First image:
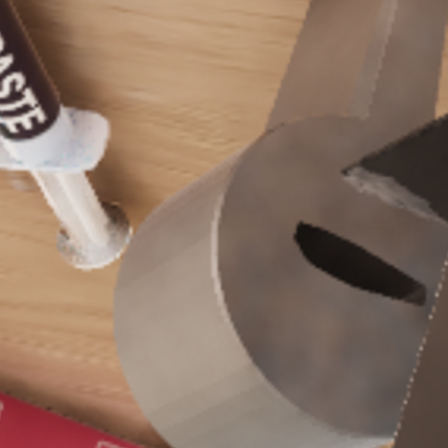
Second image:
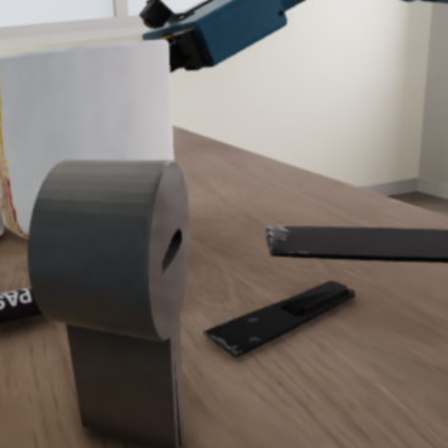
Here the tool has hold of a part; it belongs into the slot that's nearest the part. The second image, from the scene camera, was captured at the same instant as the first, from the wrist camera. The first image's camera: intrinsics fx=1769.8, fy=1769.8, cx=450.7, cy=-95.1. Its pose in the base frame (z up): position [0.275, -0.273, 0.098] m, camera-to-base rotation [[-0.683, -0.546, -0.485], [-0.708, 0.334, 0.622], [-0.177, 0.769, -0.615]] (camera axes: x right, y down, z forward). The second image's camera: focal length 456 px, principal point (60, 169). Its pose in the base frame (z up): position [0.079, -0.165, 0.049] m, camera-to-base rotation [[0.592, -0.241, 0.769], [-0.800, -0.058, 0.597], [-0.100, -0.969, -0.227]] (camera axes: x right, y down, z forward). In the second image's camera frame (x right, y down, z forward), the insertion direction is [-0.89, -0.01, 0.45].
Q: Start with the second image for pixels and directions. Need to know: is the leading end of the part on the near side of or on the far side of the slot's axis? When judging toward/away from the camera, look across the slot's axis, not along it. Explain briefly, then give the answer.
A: The second image: leading end at (263, 239), slot at (172, 248)
The first image: leading end at (394, 203), slot at (360, 268)
Let g be the gap along the axis, d the offset away from the second image's camera, and s the offset downward in the second image
s ≈ -3.5 mm
In the second image it looks 18.1 mm out along the axis: 0.98 g + 0.22 d = 18.1
In the first image it looks -4.3 mm across the axis (down is positive): -0.94 d - 0.34 s = -4.3
Solving: g = 17.2 mm, d = 5.8 mm
Answer: far side
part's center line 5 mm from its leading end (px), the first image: (421, 191)
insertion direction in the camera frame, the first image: [-0.57, 0.43, 0.70]
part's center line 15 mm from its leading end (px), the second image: (348, 240)
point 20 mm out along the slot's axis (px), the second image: (277, 257)
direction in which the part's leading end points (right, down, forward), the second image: [-0.88, 0.05, 0.46]
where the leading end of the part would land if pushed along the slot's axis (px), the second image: (179, 232)
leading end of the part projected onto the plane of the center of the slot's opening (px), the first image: (309, 251)
